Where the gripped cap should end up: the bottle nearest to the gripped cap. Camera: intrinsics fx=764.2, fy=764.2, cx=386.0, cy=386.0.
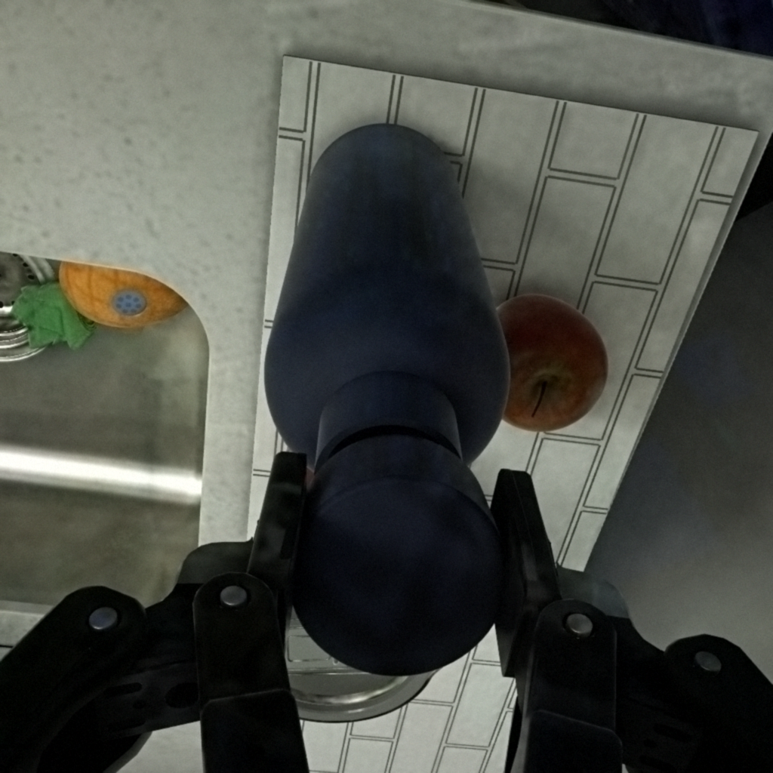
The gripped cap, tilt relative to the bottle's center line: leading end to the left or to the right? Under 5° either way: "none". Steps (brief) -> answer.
Leading end at [393, 522]
20 mm back along its center line: [397, 563]
If it were straight, that would be at [395, 589]
The difference has a component of 2.1 px to the right
At about 4.96 px/mm, that's 2.1 / 4.96 = 0.4 mm
Its rear end leans asin(0.4 / 20) = 1° that way, so its leading end points to the left
Answer: none

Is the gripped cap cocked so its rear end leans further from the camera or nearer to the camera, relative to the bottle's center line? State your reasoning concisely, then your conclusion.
If it were straight, the gripped cap would be seen about 42° from end-on
It's seen about 24° from end-on
Its rear end leans 42 - 24 = 18° nearer to the camera, so its leading end points further from the camera
Answer: Nearer
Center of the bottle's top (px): [389, 480]
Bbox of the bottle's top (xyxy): [314, 418, 464, 536]
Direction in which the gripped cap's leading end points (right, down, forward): [-0.02, -0.24, 0.97]
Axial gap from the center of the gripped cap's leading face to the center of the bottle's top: 14.6 mm
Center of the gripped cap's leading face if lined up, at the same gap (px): [390, 521]
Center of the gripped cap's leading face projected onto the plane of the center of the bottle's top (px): [392, 481]
